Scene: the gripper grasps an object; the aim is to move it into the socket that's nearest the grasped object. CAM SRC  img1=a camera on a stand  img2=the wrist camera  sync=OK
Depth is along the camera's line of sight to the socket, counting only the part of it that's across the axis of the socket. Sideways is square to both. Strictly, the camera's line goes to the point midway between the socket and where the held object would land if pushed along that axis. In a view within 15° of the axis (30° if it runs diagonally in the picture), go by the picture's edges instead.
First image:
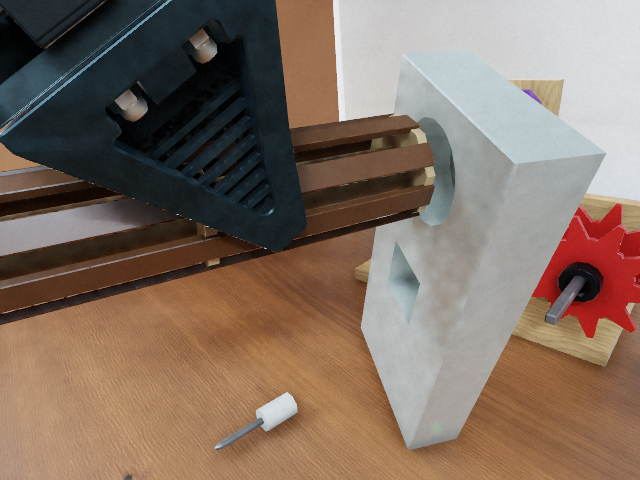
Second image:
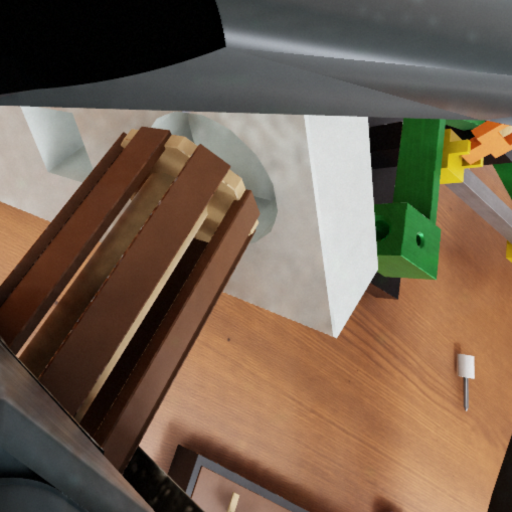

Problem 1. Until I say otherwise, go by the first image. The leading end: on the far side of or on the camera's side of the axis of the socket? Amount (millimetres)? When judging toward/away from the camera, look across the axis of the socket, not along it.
Far side, 3.6 mm
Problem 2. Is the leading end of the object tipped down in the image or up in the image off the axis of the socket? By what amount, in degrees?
Up, 4.4°
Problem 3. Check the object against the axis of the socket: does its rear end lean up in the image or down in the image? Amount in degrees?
Down, 4.4°
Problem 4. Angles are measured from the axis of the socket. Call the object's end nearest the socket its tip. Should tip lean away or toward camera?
toward
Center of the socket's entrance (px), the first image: (427, 172)
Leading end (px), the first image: (401, 166)
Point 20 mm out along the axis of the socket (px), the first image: (382, 177)
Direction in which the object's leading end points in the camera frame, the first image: [0.89, -0.23, 0.39]
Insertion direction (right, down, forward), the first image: [0.97, -0.14, 0.20]
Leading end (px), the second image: (184, 186)
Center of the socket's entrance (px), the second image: (205, 180)
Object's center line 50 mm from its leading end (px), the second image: (74, 350)
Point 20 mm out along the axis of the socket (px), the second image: (162, 223)
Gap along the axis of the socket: 9.6 mm
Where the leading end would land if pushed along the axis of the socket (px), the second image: (204, 166)
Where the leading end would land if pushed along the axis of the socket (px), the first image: (422, 164)
